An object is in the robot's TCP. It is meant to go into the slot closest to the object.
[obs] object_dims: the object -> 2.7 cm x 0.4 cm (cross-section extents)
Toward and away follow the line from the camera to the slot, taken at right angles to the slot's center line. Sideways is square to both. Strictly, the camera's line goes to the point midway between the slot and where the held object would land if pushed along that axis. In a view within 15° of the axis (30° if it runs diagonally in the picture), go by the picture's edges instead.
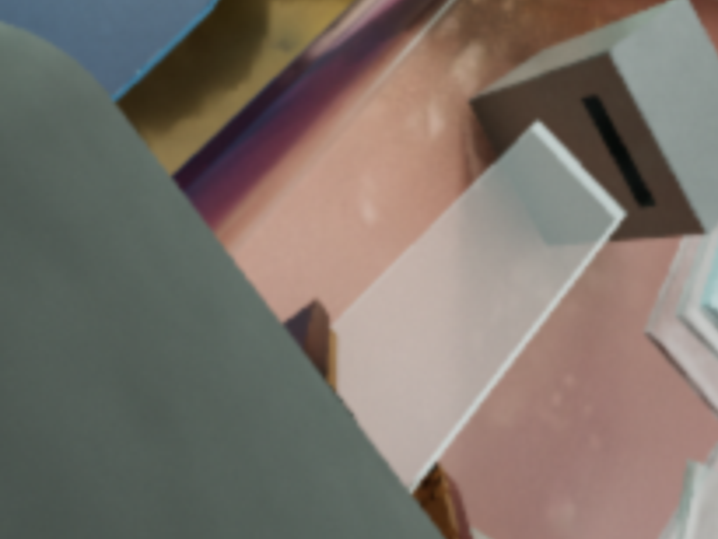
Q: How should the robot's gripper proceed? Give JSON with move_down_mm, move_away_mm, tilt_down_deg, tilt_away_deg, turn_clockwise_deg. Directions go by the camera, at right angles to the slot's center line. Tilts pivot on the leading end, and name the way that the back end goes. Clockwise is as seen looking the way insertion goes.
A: {"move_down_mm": 2.9, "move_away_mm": -0.2, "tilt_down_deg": -6, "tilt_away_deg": -1, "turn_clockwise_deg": 16}
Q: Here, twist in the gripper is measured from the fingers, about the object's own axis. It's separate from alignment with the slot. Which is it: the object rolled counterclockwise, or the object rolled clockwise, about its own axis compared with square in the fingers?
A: Counterclockwise
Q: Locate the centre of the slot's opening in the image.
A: (618, 151)
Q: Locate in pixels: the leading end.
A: (577, 170)
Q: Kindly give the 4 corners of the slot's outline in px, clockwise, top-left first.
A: (581, 98), (596, 94), (657, 205), (639, 208)
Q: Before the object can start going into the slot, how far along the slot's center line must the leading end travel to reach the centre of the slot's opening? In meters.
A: 0.0119 m
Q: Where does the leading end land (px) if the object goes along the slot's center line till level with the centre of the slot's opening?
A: (609, 142)
